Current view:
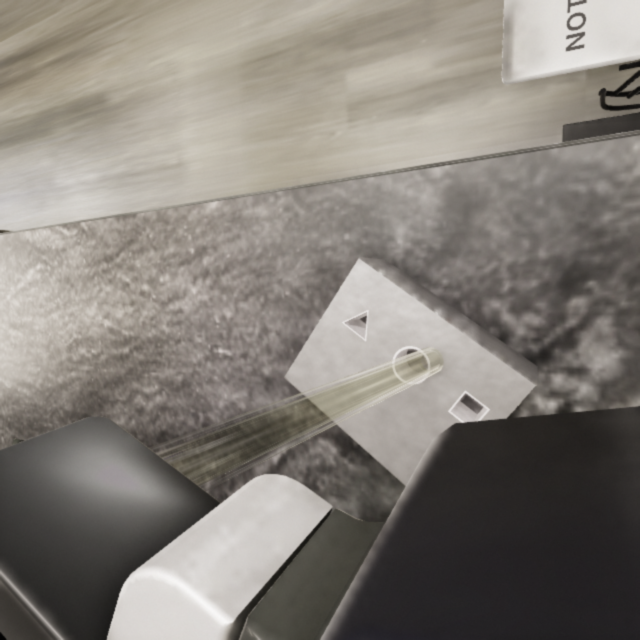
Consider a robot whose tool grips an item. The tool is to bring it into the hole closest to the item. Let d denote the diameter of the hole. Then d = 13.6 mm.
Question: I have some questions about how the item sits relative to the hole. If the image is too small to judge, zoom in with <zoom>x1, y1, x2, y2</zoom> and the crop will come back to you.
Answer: <zoom>370, 290, 500, 420</zoom>
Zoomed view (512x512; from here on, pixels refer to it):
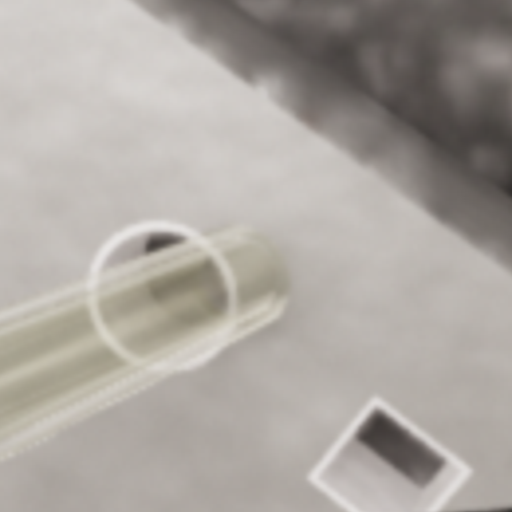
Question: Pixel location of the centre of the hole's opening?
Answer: (161,297)
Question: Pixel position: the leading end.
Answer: (239,277)
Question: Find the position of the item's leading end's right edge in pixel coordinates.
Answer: (291,283)
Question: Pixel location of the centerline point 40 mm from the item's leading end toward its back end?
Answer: (55,357)
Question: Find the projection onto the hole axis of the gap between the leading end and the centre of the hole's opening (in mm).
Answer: 1.5 mm
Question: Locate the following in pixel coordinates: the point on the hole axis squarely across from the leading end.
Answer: (157,299)
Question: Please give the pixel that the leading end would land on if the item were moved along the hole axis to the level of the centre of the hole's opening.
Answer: (242,274)
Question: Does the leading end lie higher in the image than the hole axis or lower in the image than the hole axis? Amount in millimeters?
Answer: higher, 3.0 mm
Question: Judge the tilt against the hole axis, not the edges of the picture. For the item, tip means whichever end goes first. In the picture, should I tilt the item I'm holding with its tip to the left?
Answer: Yes
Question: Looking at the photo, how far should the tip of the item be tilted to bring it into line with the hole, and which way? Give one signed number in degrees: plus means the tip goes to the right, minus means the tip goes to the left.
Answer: -8°
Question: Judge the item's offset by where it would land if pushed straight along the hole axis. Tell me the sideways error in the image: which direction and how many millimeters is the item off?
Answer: Right, 8.2 mm
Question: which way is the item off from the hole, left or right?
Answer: right
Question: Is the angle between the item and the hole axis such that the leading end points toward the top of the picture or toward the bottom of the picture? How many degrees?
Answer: 0°
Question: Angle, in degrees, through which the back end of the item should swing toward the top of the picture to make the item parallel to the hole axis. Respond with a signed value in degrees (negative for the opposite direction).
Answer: 0
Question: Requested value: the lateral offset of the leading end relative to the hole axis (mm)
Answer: 8.7 mm
